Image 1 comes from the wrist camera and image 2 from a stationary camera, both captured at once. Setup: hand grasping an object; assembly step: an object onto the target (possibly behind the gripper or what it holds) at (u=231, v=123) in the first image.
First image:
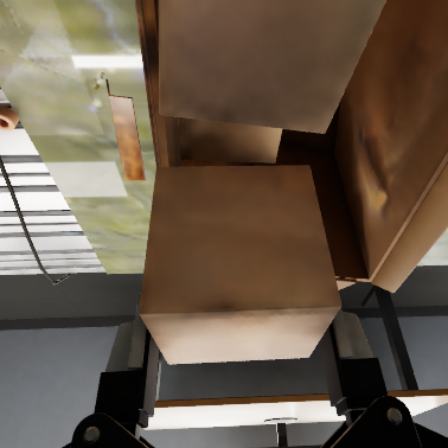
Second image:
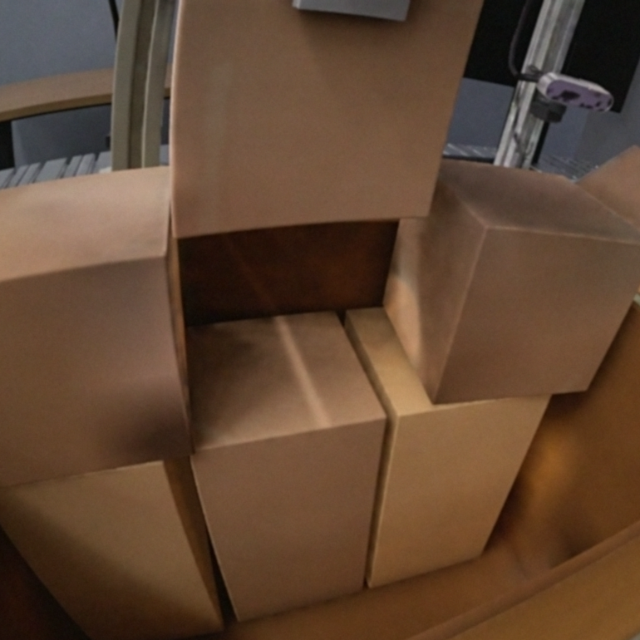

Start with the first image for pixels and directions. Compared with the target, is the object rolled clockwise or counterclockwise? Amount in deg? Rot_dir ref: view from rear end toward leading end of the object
3° counterclockwise
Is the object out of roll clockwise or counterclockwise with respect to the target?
Counterclockwise
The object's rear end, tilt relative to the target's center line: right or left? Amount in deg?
1° right
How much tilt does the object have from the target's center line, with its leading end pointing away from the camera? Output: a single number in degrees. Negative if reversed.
-1
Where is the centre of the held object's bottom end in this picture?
[234, 209]
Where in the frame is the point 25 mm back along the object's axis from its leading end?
[236, 260]
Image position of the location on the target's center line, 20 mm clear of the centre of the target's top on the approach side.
[232, 148]
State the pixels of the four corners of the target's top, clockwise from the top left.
[173, 71], [294, 78], [275, 162], [180, 159]
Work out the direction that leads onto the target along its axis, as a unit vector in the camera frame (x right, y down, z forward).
[-0.04, -0.81, 0.59]
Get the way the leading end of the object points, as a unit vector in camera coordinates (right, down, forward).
[-0.06, -0.82, 0.57]
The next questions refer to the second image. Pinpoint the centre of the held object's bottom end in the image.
[281, 178]
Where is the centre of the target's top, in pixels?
[274, 367]
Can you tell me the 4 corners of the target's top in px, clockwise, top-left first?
[183, 326], [335, 309], [389, 416], [194, 450]
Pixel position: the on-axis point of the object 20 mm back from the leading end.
[288, 99]
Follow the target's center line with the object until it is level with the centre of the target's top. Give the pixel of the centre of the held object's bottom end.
[274, 367]
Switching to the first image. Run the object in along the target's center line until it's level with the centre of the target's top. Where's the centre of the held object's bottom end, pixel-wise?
[231, 123]
